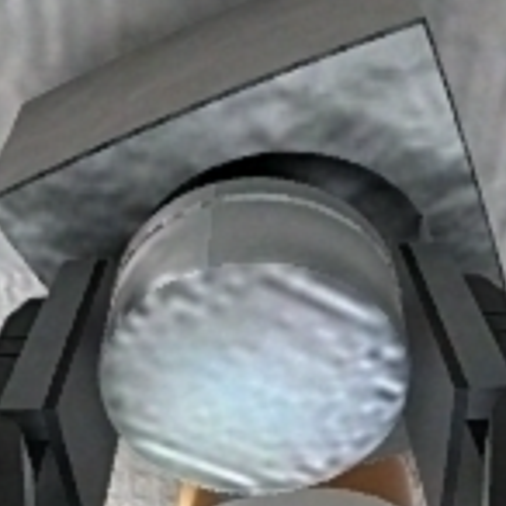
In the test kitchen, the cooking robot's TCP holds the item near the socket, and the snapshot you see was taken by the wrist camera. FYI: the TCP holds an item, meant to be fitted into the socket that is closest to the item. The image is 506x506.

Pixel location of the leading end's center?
(256, 305)

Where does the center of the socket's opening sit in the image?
(283, 283)

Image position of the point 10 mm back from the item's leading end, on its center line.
(257, 348)

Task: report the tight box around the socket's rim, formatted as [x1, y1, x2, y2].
[130, 151, 435, 387]

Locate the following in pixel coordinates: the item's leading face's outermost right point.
(398, 296)

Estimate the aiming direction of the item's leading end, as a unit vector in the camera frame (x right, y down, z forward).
[-0.03, -0.61, 0.79]

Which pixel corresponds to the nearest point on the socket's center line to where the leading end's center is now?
(285, 305)

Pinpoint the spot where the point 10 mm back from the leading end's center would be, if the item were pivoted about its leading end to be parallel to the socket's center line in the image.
(258, 355)

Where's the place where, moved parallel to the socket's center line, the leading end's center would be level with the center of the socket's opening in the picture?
(255, 283)

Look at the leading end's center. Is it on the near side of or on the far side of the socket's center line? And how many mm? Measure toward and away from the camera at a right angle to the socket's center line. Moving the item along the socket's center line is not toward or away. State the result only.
0 mm

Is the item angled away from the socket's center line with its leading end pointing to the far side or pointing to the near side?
far side
